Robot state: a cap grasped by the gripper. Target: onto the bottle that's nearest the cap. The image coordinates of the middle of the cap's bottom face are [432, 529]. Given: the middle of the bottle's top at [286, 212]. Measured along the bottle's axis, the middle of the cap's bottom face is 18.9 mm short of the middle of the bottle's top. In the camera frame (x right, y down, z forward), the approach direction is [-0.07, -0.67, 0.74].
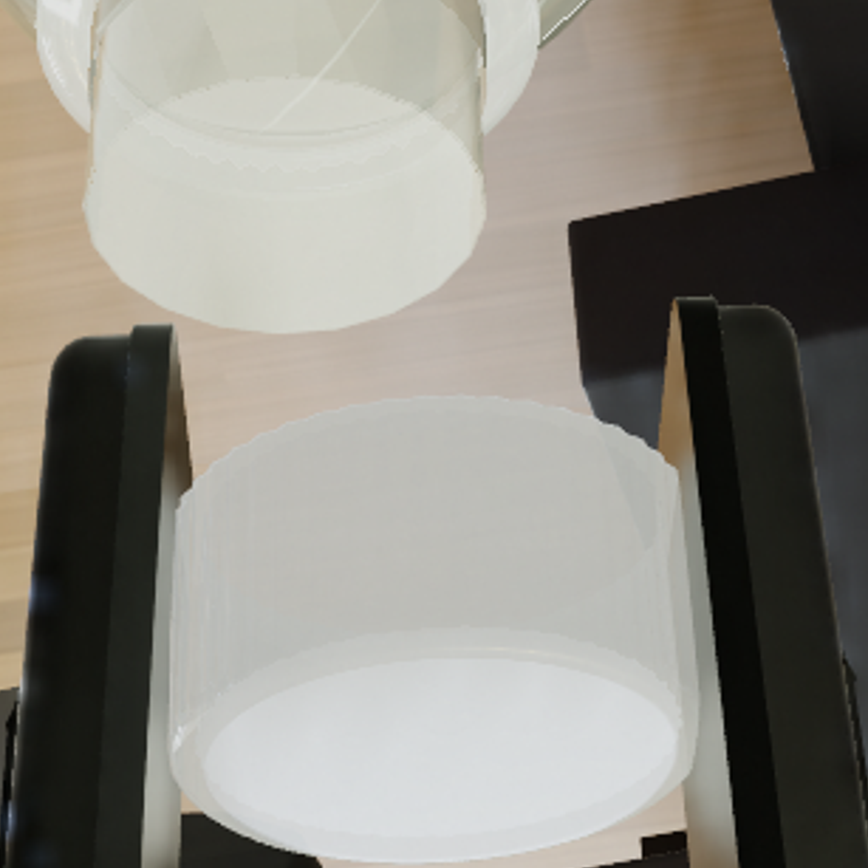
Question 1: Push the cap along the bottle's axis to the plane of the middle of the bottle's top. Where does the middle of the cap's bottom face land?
[424, 261]
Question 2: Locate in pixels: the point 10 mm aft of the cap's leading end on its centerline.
[438, 700]
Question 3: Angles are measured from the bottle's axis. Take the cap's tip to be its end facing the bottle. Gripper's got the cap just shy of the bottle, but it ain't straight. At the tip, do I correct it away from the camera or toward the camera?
Away
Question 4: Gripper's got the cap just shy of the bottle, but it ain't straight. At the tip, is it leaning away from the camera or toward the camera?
Toward
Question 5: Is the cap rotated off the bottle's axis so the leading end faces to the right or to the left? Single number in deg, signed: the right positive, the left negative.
0
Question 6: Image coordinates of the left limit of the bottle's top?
[82, 215]
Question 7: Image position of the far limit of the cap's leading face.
[428, 648]
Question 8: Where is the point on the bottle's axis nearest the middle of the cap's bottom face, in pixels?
[281, 483]
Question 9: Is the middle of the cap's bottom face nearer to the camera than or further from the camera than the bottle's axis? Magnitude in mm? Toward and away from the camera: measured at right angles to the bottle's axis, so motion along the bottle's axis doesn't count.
further, 5 mm
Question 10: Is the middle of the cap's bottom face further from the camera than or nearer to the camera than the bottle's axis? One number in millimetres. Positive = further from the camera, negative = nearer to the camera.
5
